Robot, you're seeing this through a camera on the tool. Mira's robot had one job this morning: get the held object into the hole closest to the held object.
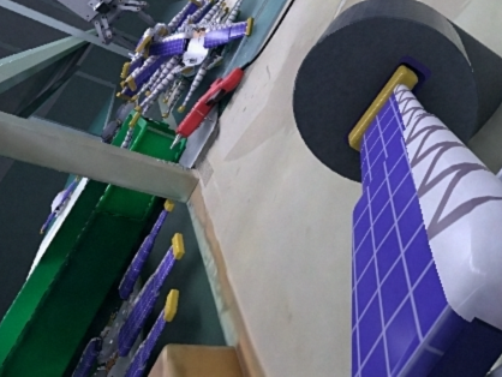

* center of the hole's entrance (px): (386, 106)
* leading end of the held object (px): (381, 104)
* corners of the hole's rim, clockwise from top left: (402, 60), (427, 76), (371, 150), (346, 136)
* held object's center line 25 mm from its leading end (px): (388, 127)
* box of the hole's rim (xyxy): [346, 60, 427, 150]
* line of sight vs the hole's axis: 26°
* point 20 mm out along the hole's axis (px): (383, 128)
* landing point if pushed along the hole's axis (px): (382, 100)
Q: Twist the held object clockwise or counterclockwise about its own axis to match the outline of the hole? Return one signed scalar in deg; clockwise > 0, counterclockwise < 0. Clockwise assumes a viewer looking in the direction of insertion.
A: -3
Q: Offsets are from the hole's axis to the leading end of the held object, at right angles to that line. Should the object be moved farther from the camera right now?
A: Yes
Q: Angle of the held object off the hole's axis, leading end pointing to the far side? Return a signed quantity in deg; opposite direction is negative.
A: 6
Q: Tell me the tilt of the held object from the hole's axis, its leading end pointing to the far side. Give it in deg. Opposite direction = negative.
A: 6
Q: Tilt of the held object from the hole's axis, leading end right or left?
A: left
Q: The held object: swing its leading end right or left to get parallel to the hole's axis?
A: right
